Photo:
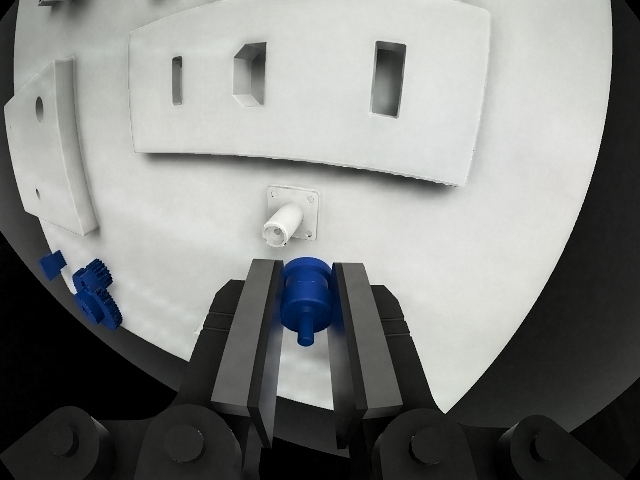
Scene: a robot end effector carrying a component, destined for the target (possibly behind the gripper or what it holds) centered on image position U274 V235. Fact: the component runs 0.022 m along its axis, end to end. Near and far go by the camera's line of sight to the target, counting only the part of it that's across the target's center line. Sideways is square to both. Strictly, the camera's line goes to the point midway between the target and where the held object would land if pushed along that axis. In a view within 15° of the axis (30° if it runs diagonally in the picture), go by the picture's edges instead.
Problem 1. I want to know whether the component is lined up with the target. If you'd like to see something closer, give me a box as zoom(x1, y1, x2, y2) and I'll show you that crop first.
zoom(230, 180, 430, 380)
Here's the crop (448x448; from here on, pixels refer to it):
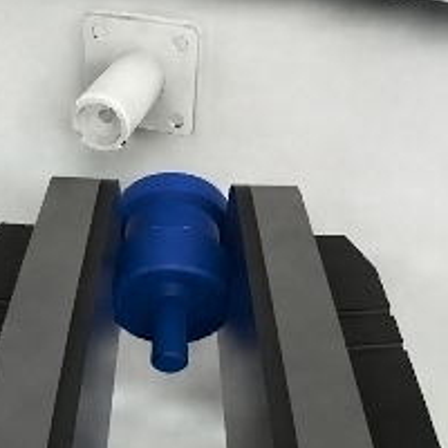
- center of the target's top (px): [98, 124]
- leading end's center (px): [172, 216]
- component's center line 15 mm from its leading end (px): [170, 312]
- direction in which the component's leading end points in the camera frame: [-0.02, -0.56, 0.83]
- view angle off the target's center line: 37 deg
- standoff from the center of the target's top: 6 mm
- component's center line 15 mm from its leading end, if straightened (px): [131, 302]
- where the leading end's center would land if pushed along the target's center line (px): [185, 188]

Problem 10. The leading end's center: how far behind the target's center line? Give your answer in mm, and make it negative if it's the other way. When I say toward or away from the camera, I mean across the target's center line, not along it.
+1

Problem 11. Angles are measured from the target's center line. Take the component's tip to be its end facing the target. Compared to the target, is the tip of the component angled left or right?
Left.

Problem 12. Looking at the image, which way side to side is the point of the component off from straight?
Left
